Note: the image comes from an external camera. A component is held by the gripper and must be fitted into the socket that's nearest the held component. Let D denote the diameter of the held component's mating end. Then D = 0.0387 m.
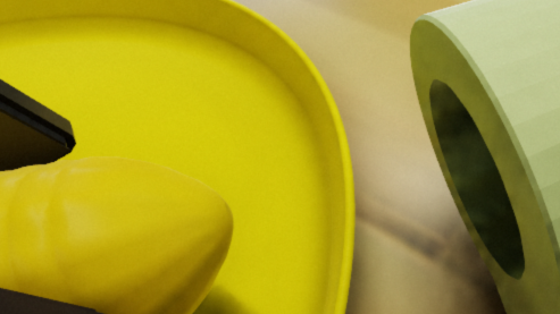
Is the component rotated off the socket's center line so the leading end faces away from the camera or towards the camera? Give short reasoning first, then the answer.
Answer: If it were straight, the component would be seen about 107° from end-on
It's seen about 102° from end-on
Its tail end leans 107 - 102 = 5° towards the camera, so its leading end points away from the camera
So: away
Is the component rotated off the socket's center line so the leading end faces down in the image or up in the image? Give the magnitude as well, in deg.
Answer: down, 1°
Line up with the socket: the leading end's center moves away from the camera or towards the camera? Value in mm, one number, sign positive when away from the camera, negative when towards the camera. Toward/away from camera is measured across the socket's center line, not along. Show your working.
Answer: Leading end at (229, 211), socket at (470, 178)
Gap along the axis ≈ 43.8 mm
Pushed straight in, it lands at (434, 132)
Its miss has a component of 15.8 px away from the camera
Scale that way ≈ 0.89 px/mm
Offset = 15.8 / 0.89 = 17.8 mm
So: -17.8
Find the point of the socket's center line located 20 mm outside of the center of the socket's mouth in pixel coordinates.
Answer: (366, 224)
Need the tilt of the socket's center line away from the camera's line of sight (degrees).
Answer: 78°
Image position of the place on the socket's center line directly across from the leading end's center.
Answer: (216, 289)
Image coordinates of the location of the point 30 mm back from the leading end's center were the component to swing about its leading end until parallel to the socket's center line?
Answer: (44, 283)
